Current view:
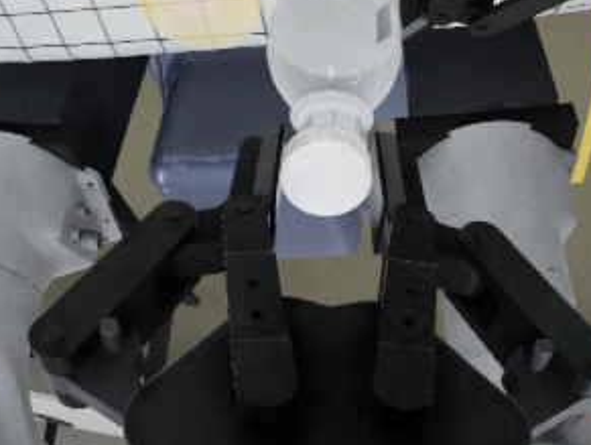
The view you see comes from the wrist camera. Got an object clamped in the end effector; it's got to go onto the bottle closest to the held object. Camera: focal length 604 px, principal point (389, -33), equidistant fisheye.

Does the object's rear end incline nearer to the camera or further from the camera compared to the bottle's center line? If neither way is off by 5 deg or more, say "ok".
nearer
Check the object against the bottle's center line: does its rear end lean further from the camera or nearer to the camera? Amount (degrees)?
nearer, 24 deg
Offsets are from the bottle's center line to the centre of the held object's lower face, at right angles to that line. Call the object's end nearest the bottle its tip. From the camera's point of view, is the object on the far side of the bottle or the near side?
The near side
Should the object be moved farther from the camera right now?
Yes
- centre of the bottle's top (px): (333, 145)
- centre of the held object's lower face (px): (326, 161)
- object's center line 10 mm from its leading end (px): (326, 178)
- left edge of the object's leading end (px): (282, 160)
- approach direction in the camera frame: [-0.04, -0.60, 0.80]
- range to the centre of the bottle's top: 21.8 cm
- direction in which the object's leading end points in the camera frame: [-0.09, -0.24, 0.97]
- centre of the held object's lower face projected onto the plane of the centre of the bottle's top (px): (327, 133)
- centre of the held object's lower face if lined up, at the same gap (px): (332, 173)
